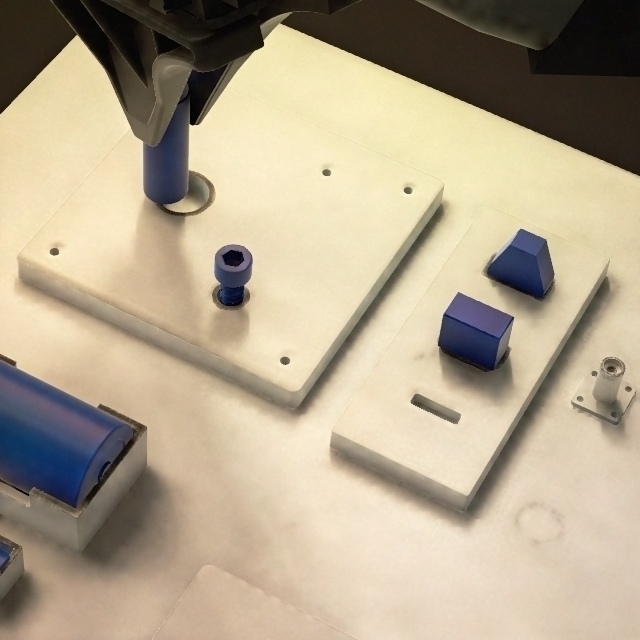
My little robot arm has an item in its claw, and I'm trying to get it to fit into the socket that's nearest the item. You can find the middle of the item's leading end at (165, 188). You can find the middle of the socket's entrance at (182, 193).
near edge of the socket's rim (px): (182, 212)
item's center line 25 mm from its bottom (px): (166, 139)
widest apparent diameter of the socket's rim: 53 px
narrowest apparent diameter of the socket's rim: 39 px
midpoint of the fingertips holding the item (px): (169, 129)
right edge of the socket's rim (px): (209, 193)
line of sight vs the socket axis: 42.4 degrees
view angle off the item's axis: 41.8 degrees
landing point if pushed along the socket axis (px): (165, 197)
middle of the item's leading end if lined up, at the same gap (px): (183, 183)
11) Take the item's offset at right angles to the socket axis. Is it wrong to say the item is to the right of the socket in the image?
Yes
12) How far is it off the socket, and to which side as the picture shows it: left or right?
6.0 mm to the left
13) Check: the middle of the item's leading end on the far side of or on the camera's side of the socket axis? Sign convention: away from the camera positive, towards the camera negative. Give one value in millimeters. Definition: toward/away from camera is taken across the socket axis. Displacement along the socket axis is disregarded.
-2.3
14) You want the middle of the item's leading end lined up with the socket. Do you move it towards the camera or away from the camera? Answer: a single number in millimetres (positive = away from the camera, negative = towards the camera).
2.3
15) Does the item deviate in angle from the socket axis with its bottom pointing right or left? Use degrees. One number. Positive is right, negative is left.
0.0
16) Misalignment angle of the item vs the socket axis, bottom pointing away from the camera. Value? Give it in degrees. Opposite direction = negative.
0.7
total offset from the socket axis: 6.5 mm
